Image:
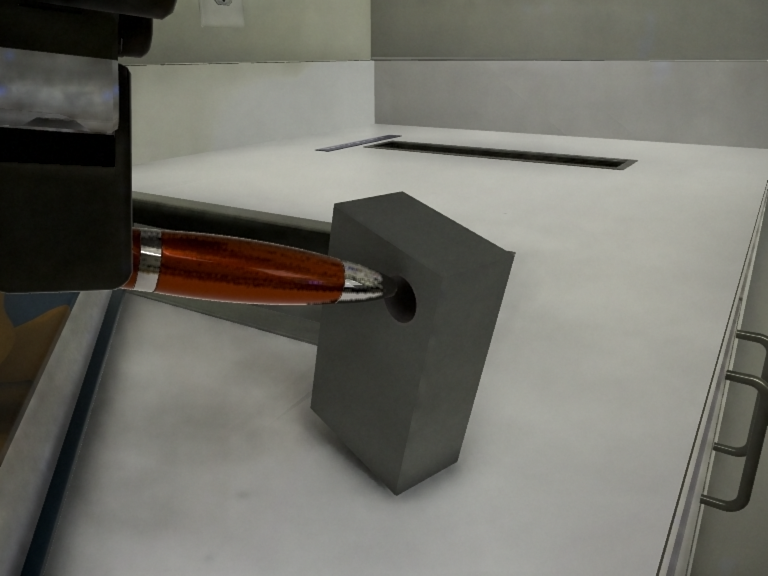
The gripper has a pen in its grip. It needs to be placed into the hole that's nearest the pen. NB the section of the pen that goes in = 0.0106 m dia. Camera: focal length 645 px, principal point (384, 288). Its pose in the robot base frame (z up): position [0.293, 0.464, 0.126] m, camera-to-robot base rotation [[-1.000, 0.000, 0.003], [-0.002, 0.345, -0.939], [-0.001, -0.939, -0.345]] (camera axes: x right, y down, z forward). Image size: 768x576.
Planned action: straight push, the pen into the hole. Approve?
No. Swing the pen's rear end 19.8° down in the image and 5.8° toward the camera, pivoting on its leading end. Move the pen 3.0 mm down in the image and 3.4 mm away from the camera. Then guide it straight in.

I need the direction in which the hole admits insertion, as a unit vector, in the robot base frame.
[-0.76, -0.65, 0.00]

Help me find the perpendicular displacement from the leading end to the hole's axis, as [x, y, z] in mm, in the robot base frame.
[1.1, -1.3, -4.2]

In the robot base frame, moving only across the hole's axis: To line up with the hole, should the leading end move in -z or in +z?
-z
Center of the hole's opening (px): (399, 299)
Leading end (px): (393, 287)
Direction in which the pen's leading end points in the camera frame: [0.87, 0.09, 0.49]
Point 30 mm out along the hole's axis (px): (293, 332)
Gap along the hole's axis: 3.3 mm
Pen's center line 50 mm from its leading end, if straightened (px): (190, 348)
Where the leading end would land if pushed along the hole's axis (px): (404, 284)
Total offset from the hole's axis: 4.5 mm
